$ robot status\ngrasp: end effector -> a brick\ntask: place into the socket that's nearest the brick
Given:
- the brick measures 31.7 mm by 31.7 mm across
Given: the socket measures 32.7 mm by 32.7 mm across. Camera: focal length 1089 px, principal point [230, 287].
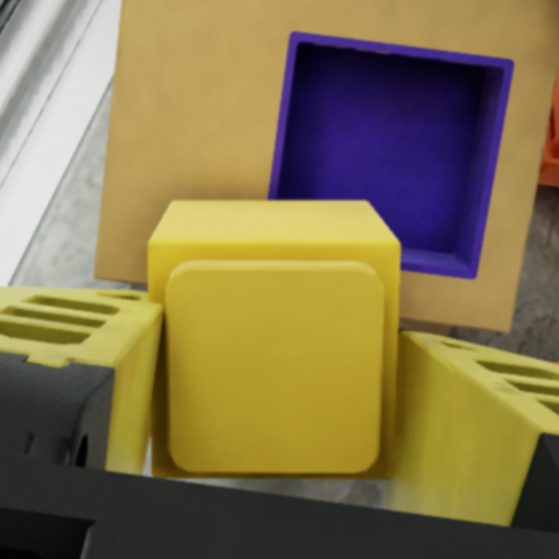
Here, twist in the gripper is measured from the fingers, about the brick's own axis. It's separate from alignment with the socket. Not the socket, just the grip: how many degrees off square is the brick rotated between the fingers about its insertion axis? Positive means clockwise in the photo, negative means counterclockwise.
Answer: -8°
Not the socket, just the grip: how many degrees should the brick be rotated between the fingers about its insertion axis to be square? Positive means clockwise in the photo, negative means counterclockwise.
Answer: 8°
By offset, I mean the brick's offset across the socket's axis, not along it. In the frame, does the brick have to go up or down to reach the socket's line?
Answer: It has to go up in the frame.
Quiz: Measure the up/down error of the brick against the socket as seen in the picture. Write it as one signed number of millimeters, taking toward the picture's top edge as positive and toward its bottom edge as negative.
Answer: -22.4 mm
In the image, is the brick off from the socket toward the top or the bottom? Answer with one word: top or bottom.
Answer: bottom
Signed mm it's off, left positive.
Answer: 18.3 mm
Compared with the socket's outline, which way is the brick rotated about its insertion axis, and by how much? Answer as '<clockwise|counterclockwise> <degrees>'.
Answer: counterclockwise 7
